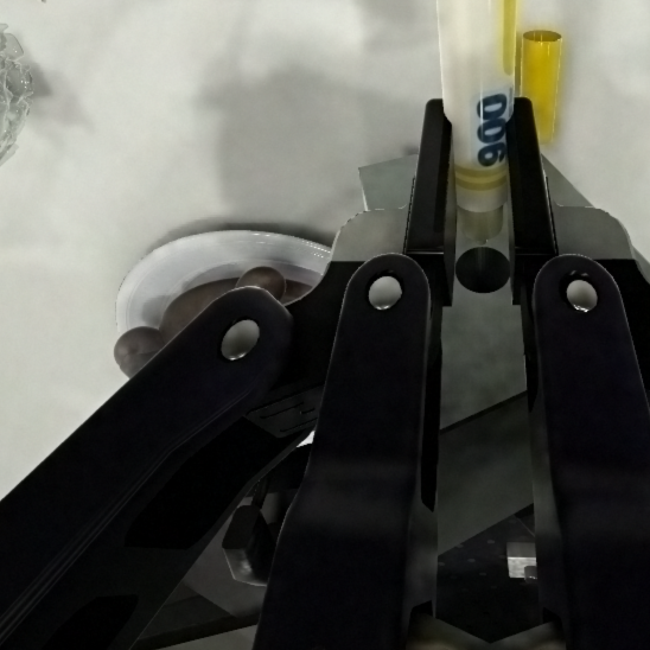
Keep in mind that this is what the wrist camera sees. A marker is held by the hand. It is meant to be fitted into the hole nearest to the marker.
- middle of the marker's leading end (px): [480, 242]
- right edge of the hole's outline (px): [510, 268]
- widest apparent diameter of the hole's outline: 56 px
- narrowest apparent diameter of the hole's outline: 46 px
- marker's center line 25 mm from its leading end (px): [479, 171]
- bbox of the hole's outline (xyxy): [455, 246, 510, 293]
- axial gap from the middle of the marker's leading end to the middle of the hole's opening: 12 mm
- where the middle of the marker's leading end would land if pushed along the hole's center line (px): [481, 275]
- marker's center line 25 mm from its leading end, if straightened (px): [479, 165]

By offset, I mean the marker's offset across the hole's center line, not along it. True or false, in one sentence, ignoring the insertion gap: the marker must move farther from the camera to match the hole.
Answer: True, it must move farther from the camera.

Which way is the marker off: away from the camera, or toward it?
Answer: toward

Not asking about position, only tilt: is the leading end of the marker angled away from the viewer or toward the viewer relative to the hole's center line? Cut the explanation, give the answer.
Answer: away

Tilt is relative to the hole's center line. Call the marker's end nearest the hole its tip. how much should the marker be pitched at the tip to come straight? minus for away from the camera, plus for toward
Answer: +5°
